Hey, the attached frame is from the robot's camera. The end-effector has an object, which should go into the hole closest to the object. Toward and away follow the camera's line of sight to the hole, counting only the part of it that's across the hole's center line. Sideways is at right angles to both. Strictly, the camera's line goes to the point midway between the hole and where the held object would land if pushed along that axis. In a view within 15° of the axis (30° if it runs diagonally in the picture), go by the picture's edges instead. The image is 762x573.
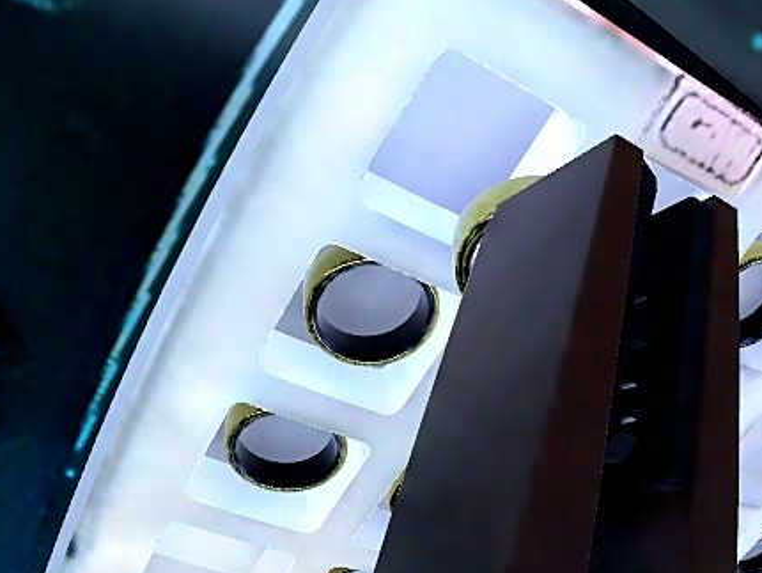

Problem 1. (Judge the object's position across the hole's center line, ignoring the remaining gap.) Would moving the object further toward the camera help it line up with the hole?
Yes
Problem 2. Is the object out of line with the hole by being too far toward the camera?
No
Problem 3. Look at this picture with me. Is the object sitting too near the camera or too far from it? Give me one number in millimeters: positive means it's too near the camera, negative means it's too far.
-11.3 mm
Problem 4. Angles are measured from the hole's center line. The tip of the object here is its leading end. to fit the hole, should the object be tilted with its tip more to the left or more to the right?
left
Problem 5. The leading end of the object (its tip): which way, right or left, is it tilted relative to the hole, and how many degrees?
Right, 9.9°
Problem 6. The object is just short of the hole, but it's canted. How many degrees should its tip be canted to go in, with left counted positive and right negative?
+9.9°
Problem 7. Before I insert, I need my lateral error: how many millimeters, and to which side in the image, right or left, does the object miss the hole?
1.4 mm, right
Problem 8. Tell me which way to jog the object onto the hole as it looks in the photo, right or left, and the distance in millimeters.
Left, 1.4 millimeters
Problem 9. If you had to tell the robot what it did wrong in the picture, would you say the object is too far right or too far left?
I'd say it's too far right.
